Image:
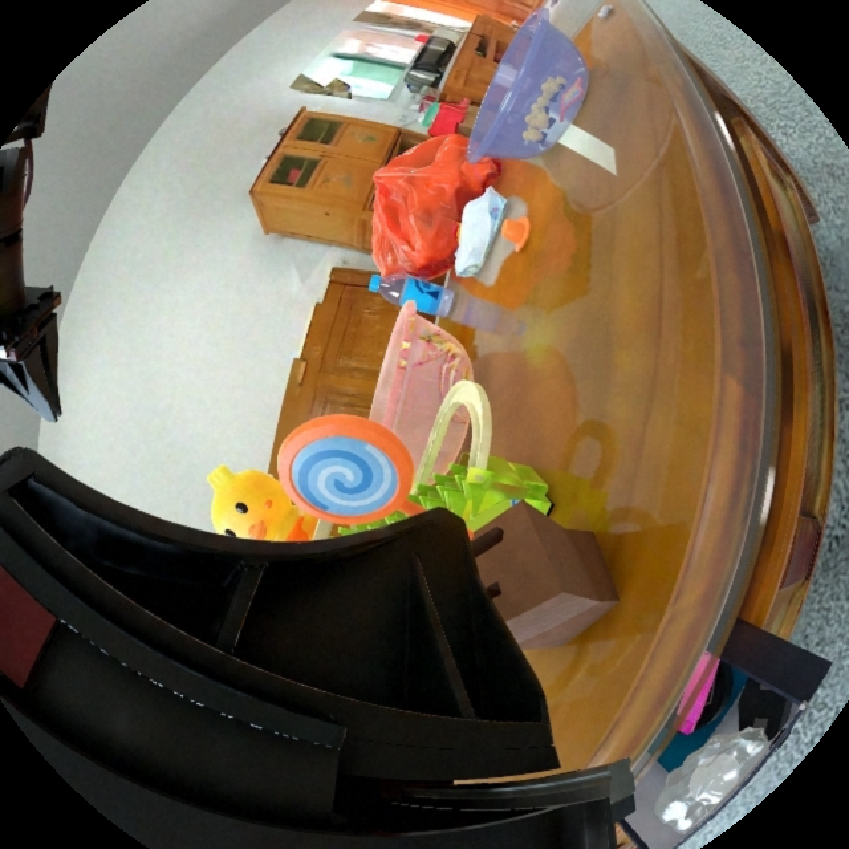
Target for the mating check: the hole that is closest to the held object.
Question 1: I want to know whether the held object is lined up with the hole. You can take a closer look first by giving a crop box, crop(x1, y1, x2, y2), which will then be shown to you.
crop(240, 350, 610, 720)
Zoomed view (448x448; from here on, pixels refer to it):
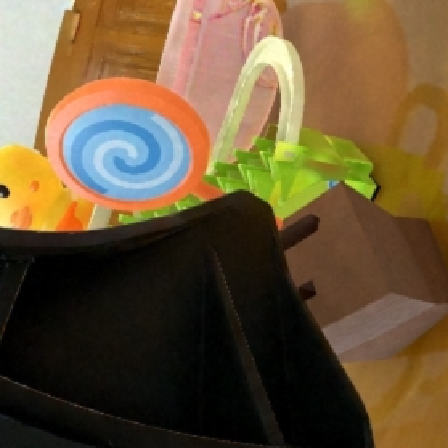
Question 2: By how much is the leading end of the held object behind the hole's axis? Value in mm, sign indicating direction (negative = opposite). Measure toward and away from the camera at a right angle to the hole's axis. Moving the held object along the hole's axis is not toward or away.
-4
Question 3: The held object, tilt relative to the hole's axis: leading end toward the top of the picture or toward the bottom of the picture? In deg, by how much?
Down, 0.4°
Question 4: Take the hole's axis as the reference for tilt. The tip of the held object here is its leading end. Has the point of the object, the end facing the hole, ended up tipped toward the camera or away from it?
Toward the camera
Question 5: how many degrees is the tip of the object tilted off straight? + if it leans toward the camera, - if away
+10.2°
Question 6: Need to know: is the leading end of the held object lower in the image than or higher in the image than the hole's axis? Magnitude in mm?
Higher, 2 mm
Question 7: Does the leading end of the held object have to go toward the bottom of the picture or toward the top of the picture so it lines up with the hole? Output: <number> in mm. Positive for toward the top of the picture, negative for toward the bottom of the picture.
-2
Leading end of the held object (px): (279, 226)
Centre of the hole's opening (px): (289, 236)
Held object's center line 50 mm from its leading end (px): (140, 158)
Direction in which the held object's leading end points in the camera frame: [0.77, 0.49, 0.40]
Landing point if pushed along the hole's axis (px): (300, 235)
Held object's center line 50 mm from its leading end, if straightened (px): (153, 166)
